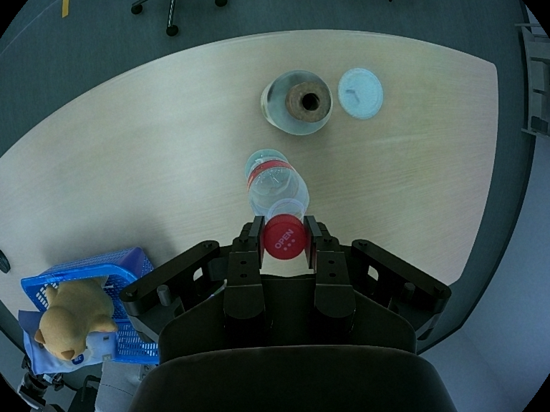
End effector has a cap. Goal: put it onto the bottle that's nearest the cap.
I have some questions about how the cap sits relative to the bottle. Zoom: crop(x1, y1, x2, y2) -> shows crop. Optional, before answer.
crop(230, 160, 330, 260)
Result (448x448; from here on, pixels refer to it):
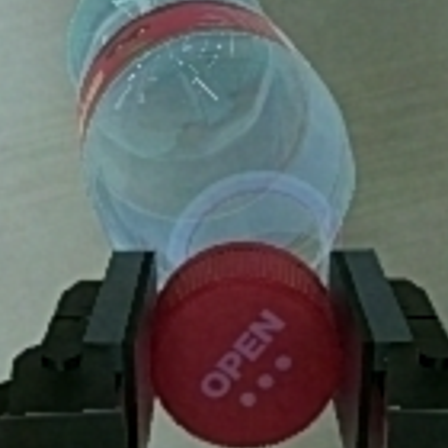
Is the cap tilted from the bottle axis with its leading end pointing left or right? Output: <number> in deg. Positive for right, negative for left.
7
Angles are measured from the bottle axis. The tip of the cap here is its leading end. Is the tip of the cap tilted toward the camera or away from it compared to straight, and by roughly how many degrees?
Away from the camera, 12°
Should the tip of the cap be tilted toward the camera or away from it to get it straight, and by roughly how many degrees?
Toward the camera, 12°
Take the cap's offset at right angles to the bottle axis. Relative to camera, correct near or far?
Far
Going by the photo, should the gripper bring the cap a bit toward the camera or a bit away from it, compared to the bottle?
A bit away from the camera, 2.3 mm.
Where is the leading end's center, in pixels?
(243, 327)
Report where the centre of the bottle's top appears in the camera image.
(256, 256)
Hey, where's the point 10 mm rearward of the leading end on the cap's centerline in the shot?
(244, 355)
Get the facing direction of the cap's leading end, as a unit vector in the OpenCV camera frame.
[0.02, -0.29, 0.96]
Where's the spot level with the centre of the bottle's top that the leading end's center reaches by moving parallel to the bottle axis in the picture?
(219, 259)
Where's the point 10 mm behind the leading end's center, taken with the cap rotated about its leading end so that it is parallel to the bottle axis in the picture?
(256, 363)
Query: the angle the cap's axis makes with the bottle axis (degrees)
13
